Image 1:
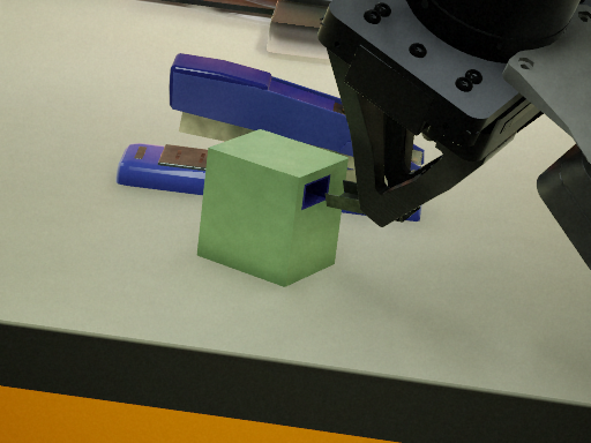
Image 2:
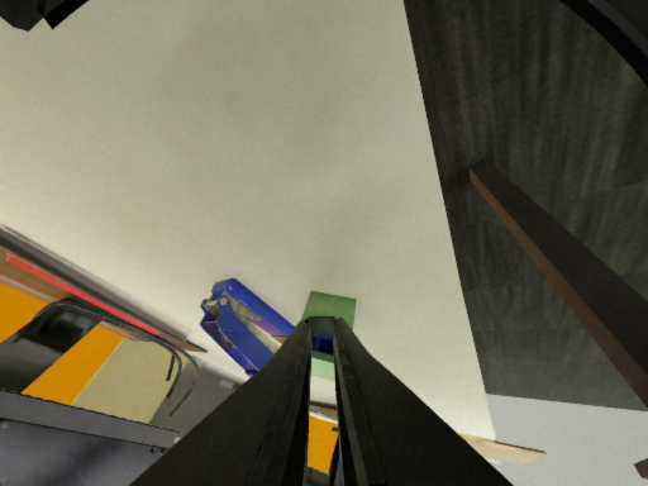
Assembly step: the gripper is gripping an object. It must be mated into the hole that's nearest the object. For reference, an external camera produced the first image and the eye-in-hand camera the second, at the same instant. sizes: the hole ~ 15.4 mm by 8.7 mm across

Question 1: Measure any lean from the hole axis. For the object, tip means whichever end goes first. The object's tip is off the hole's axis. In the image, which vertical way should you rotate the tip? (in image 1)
Up
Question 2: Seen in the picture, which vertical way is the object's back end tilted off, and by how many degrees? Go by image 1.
Up, 6°
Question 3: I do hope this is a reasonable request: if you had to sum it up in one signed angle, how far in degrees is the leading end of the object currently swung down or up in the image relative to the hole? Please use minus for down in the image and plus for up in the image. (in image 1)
-6°
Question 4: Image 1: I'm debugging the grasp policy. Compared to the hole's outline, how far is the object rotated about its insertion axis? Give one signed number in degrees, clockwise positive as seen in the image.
-13°
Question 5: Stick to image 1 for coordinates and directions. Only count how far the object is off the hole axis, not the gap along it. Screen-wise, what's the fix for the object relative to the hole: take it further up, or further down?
Take it further down on the screen.
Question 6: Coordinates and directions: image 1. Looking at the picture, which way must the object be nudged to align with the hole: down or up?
Down
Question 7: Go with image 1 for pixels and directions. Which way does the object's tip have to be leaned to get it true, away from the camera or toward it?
Toward
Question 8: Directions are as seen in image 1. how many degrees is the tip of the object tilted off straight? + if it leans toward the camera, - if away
-6°
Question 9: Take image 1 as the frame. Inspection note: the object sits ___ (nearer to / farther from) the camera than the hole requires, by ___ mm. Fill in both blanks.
Farther from, 2.1 mm
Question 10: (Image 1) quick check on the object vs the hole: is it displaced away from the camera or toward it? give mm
away from the camera, 2.1 mm
